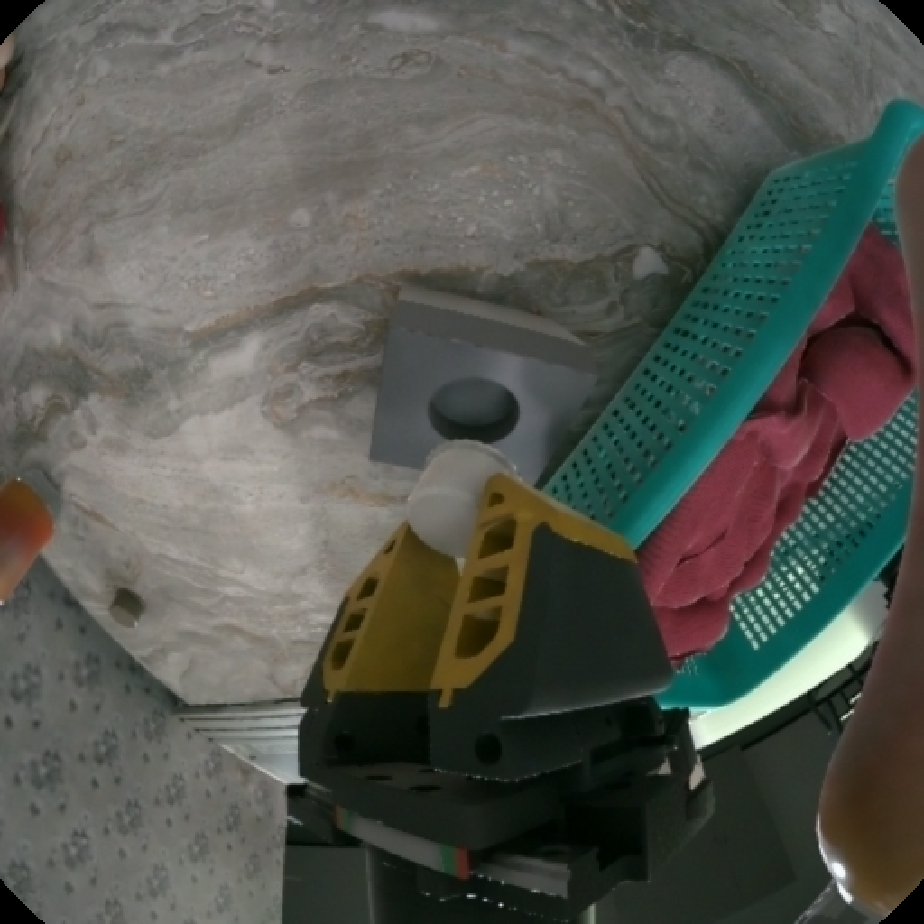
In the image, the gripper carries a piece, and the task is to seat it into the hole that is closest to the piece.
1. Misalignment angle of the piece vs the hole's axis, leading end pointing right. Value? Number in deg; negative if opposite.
15

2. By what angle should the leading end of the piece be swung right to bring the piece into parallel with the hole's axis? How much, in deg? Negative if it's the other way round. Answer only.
-15

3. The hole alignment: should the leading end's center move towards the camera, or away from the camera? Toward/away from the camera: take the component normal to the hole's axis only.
Away

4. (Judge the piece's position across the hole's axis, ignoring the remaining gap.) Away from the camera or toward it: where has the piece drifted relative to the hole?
Toward it

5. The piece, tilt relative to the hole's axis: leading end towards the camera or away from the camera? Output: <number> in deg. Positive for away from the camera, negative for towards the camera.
9

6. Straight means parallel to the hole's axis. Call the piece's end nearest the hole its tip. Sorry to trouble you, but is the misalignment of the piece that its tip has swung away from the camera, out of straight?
Yes

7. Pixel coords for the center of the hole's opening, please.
(473, 414)

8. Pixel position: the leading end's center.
(473, 481)

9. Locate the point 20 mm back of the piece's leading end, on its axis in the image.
(453, 526)

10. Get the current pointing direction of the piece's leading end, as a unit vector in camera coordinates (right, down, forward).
[0.30, -0.62, 0.73]

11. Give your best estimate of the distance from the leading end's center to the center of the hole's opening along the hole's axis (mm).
39.0 mm

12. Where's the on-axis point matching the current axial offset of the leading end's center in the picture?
(471, 494)

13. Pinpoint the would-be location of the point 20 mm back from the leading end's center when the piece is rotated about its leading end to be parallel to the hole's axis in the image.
(471, 534)

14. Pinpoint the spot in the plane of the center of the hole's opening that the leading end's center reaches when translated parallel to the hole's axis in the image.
(475, 401)
